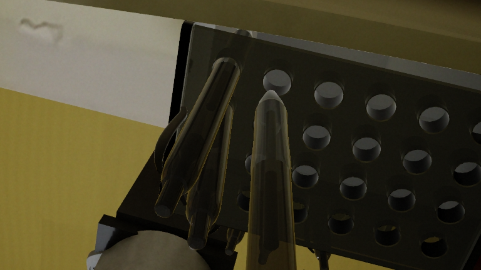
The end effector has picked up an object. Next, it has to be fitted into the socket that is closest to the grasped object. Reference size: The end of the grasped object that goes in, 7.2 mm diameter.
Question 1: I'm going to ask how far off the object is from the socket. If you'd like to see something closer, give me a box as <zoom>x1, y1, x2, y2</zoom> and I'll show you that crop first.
<zoom>220, 20, 340, 140</zoom>
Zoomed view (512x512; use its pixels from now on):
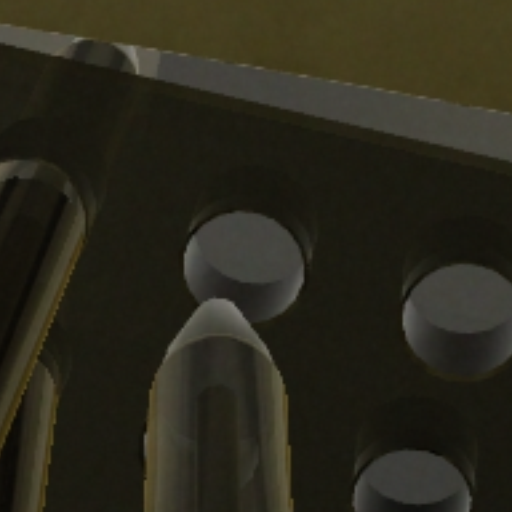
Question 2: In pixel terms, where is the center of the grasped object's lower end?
(217, 314)
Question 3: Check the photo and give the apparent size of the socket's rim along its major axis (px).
120 px
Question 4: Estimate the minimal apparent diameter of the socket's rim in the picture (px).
111 px
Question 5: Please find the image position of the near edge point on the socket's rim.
(258, 214)
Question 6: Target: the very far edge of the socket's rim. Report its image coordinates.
(228, 323)
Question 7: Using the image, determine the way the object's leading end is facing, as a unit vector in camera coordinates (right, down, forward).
[0.05, -0.46, 0.89]
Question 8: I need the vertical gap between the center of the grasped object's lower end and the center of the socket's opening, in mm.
19.5 mm
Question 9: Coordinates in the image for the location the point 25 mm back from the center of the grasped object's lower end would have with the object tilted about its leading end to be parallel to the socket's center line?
(180, 445)
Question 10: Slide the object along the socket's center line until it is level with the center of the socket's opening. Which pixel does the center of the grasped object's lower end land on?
(240, 230)
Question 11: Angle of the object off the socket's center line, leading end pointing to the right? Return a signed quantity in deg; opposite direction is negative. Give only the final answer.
-6.2
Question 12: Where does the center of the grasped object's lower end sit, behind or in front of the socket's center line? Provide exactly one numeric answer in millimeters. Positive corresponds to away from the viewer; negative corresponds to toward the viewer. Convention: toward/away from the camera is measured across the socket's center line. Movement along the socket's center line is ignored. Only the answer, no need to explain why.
-3.6
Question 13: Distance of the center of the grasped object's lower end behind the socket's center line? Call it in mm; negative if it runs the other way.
-3.6
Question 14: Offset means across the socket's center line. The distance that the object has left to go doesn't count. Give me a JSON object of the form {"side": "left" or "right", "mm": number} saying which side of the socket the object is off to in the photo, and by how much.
{"side": "left", "mm": 1.1}
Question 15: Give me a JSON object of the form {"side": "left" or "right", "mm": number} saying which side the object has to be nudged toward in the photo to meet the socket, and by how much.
{"side": "right", "mm": 1.1}
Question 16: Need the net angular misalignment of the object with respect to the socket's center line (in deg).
6.2 degrees
